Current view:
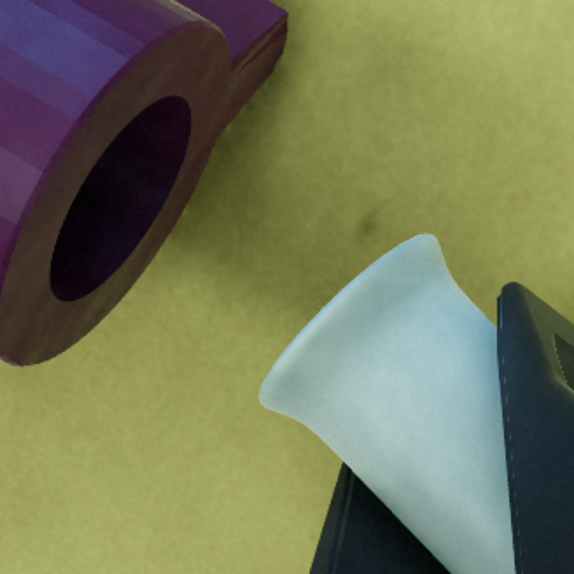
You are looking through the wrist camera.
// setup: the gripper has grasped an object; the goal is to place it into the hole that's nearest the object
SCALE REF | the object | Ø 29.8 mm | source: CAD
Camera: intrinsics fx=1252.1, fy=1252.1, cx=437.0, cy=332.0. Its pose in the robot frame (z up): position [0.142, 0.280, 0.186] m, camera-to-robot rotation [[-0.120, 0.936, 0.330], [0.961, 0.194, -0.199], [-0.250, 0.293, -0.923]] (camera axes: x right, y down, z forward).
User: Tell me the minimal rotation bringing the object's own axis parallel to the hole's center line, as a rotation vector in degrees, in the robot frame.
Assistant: [-7, 3, 13]
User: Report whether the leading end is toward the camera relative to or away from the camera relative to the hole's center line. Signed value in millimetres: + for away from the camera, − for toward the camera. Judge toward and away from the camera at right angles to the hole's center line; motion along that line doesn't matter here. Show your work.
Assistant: Leading end at (344, 315), hole at (124, 200)
Gap along the axis ≈ 33.0 mm
Pushed straight in, it lands at (121, 182)
Its miss has a component of 11.5 px toward the camera
Scale that way ≈ 2.68 px/mm
Offset = 11.5 / 2.68 = 4.3 mm
Answer: -4.3
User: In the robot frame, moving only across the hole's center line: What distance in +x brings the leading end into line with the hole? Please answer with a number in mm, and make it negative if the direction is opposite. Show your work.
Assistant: Move down in the image ≈ 1.8 mm, along [0.85, -0.32, 0.41]
Move away from the camera ≈ 4.3 mm, along [0.38, -0.14, -0.91]
x: 1.8 × 0.85 + 4.3 × 0.38 = 3.2 mm
Answer: 3.2
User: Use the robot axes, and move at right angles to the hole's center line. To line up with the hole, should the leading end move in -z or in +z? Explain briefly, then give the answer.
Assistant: Move down in the image ≈ 1.8 mm, along [0.85, -0.32, 0.41]
Move away from the camera ≈ 4.3 mm, along [0.38, -0.14, -0.91]
z: 1.8 × 0.41 + 4.3 × -0.91 = -3.2 mm
Answer: -z
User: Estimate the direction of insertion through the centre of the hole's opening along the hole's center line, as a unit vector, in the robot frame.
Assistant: [-0.35, -0.94, 0.00]
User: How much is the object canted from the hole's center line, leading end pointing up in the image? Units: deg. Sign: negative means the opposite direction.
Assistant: 15
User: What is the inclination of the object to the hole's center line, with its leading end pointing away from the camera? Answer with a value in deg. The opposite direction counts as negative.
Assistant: 2
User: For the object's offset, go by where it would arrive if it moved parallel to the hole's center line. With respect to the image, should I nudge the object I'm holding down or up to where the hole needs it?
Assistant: down
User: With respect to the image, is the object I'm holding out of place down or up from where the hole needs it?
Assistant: up
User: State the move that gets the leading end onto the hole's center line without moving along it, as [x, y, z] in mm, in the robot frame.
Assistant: [3.1, -1.2, -3.2]
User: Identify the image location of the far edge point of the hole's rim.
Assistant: (155, 218)
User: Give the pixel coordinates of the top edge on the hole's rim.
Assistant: (185, 99)
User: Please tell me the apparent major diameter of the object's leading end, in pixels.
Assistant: 241 px
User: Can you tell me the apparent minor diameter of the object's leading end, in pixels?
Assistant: 41 px
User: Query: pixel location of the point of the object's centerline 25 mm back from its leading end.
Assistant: (484, 460)
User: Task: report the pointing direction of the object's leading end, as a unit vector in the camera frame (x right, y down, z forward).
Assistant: [-0.70, -0.71, 0.11]
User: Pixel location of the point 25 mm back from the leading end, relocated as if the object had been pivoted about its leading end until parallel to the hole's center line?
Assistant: (517, 419)
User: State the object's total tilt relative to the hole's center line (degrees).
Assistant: 15 deg
